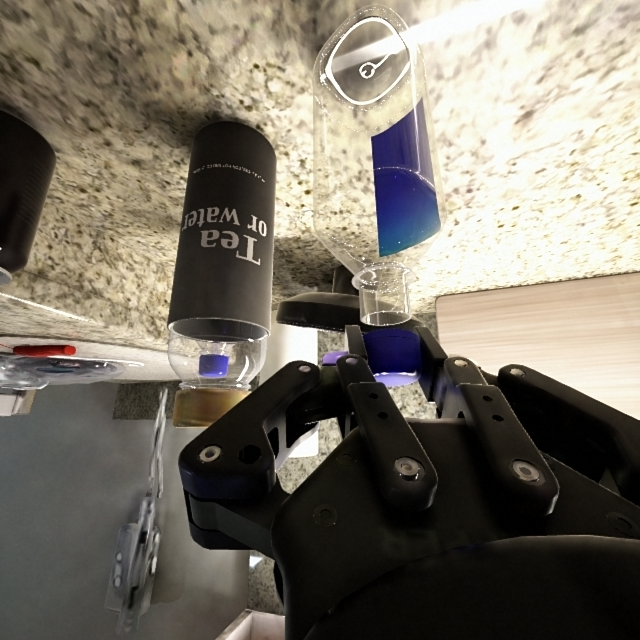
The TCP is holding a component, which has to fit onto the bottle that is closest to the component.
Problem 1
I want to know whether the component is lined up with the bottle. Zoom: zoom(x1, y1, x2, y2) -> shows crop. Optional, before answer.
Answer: zoom(320, 290, 440, 410)
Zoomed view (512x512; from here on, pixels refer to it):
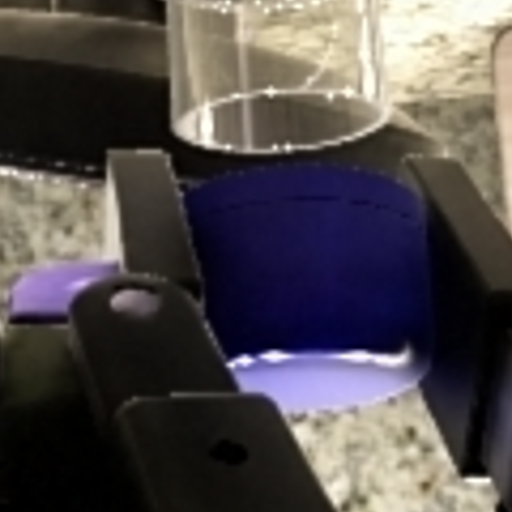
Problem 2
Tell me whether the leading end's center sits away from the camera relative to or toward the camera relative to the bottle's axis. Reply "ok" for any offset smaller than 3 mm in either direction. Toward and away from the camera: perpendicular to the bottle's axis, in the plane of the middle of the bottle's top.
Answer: ok
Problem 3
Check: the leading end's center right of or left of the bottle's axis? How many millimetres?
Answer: 0 mm
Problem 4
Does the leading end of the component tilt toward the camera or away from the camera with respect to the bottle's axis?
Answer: Away
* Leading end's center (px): (289, 216)
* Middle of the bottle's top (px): (280, 121)
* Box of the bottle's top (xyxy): [172, 86, 392, 151]
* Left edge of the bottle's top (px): (171, 129)
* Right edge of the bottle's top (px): (392, 113)
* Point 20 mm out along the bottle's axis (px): (292, 289)
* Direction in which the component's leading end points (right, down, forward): [0.02, -0.90, 0.44]
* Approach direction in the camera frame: [-0.01, -0.95, 0.30]
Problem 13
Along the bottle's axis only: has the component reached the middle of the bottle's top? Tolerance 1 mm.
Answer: No
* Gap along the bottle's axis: 11 mm
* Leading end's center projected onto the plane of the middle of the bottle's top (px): (282, 125)
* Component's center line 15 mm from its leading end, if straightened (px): (298, 345)
